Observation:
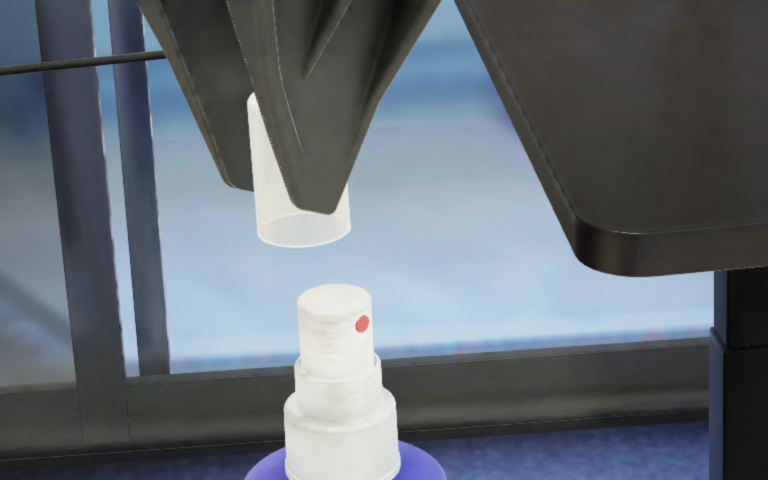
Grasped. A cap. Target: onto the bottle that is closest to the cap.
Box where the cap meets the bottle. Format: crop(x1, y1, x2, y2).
crop(180, 120, 420, 360)
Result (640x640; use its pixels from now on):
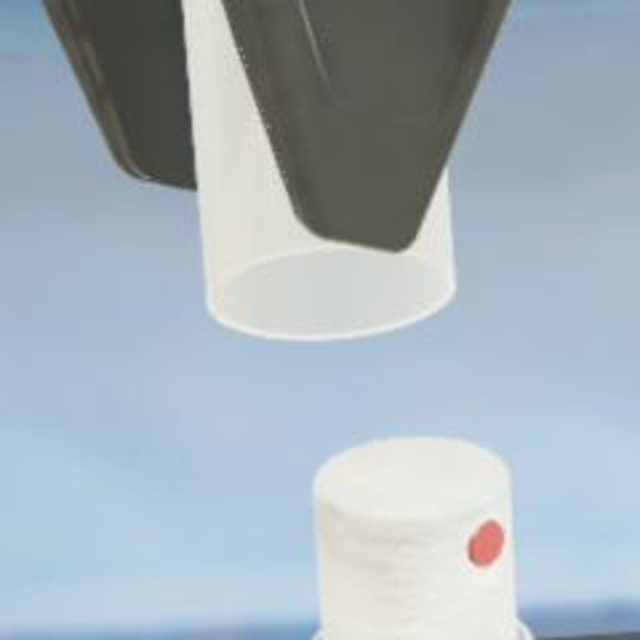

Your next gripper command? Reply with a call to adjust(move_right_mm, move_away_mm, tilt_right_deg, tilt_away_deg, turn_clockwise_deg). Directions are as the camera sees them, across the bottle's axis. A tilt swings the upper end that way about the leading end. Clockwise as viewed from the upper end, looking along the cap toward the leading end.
adjust(6.0, -9.7, 1, 0, 0)
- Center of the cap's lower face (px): [331, 292]
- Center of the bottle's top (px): [410, 472]
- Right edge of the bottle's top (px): [509, 465]
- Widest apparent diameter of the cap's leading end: 249 px
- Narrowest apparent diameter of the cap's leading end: 92 px
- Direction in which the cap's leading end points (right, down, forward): [0.06, 0.92, 0.38]
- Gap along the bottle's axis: 13.6 mm
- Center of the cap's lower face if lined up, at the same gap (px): [401, 330]
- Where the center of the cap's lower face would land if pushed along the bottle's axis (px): [340, 432]
